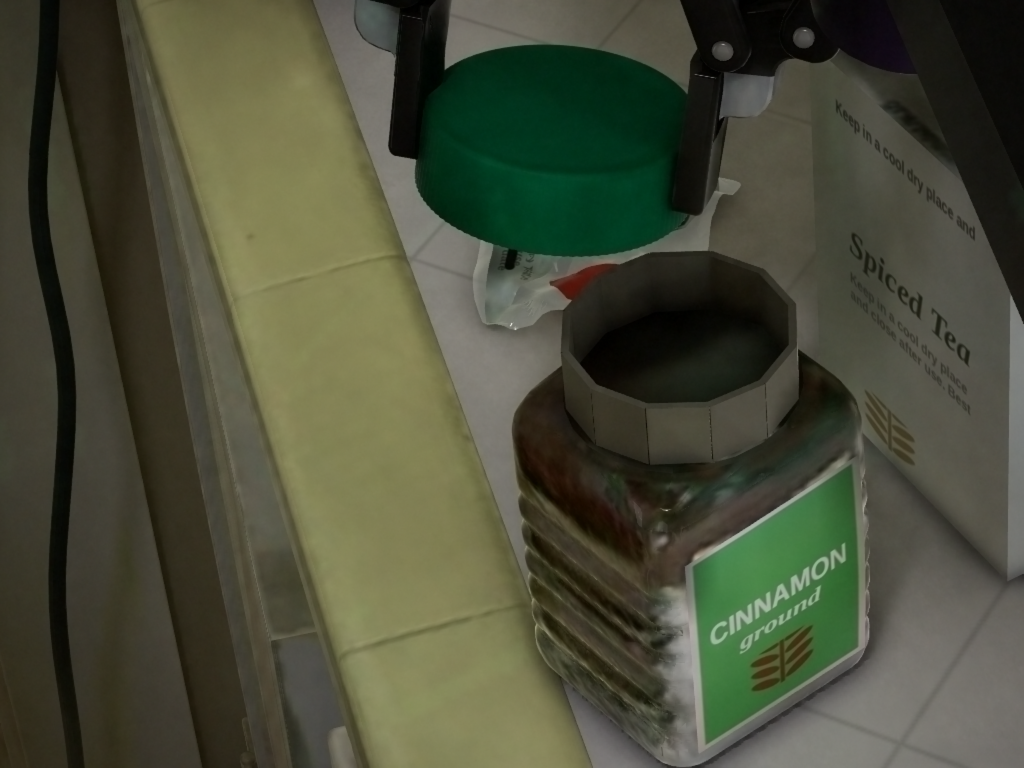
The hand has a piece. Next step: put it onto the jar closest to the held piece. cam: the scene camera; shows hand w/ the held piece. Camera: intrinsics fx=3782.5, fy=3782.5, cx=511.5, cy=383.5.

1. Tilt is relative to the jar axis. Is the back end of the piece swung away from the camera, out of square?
Yes
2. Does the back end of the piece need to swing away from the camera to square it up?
No
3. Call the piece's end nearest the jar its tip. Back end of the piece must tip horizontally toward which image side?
Left
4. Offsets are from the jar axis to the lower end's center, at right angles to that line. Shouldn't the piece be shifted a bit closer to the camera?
No
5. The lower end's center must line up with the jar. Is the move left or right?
right
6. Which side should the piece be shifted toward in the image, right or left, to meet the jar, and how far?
Right, 27.6 mm
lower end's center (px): (553, 185)
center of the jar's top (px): (678, 328)
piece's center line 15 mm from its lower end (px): (559, 130)
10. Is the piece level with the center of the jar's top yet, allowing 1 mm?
no
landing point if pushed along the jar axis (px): (567, 339)
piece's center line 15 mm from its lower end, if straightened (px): (549, 136)
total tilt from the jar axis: 14°
